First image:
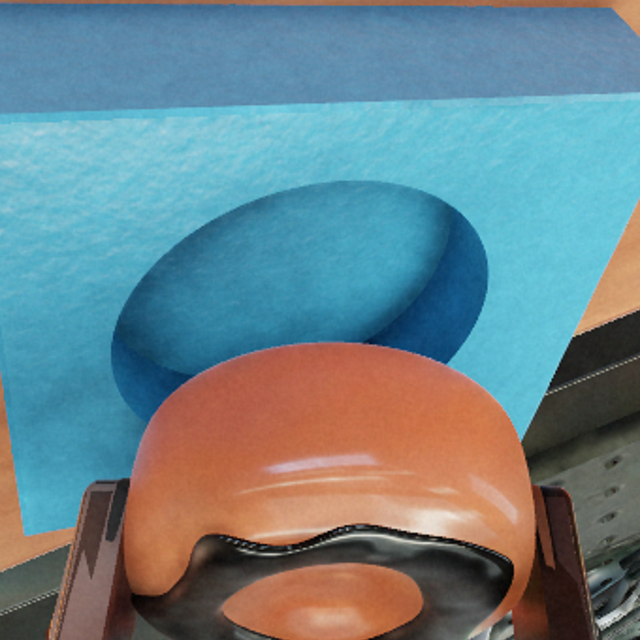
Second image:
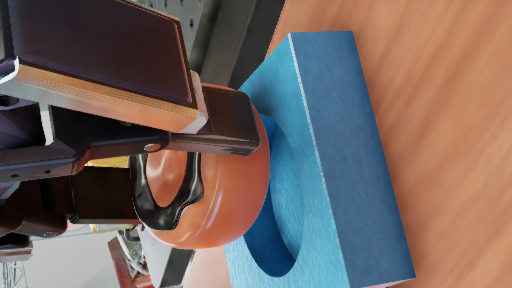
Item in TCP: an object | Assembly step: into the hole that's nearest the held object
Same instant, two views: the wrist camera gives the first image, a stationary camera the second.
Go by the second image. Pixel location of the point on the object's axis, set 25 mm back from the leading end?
(165, 164)
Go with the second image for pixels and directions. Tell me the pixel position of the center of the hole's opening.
(265, 195)
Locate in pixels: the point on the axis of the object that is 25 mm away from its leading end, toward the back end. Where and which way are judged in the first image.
(330, 605)
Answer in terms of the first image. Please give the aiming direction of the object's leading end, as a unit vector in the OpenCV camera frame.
[-0.03, -0.72, 0.70]
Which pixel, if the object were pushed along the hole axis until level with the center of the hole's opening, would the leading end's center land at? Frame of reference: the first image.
(307, 384)
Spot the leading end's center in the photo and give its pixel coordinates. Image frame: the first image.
(332, 454)
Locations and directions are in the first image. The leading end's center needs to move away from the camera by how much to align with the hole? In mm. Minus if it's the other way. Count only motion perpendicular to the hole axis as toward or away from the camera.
-13
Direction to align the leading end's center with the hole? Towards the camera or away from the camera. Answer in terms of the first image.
towards
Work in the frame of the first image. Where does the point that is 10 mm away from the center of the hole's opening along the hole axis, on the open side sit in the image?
(328, 380)
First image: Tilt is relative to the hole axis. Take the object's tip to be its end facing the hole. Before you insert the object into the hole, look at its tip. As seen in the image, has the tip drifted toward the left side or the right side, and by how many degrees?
The right side, 17 degrees
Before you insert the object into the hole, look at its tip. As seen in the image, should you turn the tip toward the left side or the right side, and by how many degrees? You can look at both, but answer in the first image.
The left side, 17 degrees
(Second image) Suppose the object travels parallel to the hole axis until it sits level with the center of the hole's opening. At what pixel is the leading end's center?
(256, 162)
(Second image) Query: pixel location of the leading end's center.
(221, 166)
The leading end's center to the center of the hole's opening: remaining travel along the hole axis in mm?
14 mm
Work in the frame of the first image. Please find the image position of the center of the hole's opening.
(310, 332)
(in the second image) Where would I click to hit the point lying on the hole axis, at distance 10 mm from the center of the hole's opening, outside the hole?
(240, 198)
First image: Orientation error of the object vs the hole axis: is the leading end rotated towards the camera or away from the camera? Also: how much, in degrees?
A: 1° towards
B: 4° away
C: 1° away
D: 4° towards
B
